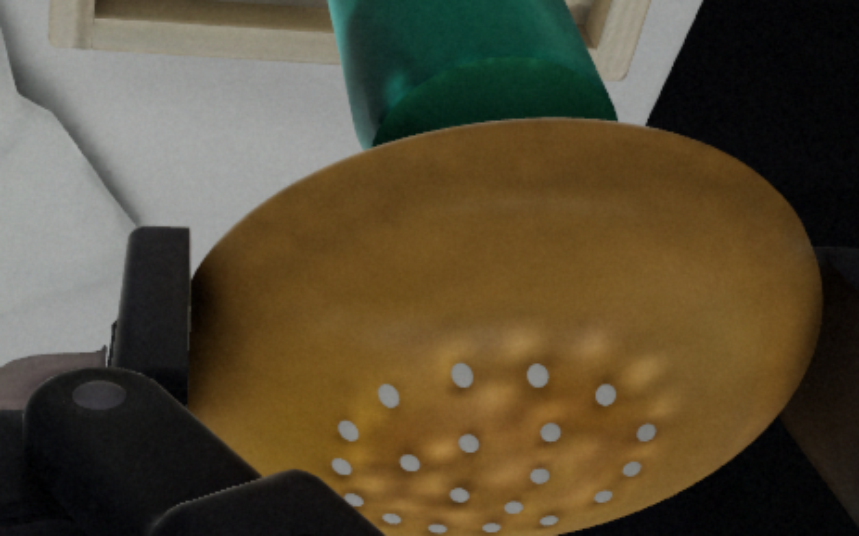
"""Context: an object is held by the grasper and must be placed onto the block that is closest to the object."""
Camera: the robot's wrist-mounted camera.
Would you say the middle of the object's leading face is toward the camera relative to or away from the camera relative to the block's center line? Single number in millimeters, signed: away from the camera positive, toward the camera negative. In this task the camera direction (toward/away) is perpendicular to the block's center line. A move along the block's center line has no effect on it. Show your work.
Leading end at x=484, y=317, block at x=495, y=162
Gap along the axis ≈ 14.9 mm
Pushed straight on, it lands at x=460, y=232
Its miss has a component of 57.3 px away from the camera
Scale that way ≈ 6.25 px/mm
Offset = 57.3 / 6.25 = 9.2 mm
=> +9.2
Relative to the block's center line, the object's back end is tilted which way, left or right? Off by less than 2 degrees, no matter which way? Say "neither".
left
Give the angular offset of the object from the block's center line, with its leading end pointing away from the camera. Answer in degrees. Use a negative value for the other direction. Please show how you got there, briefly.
If it were straight, the object would be seen about 46° from end-on
It's seen about 58° from end-on
Its back end leans 58 - 46 = 12° away from the camera, so its leading end points toward the camera
=> -12
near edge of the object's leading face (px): x=414, y=126
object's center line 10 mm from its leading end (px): x=500, y=394
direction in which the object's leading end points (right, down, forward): [-0.05, -0.74, 0.68]
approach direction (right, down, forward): [-0.06, -0.57, 0.82]
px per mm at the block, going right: 8.5
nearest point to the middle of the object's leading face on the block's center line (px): x=523, y=245
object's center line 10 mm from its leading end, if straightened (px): x=503, y=381
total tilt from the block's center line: 12 degrees
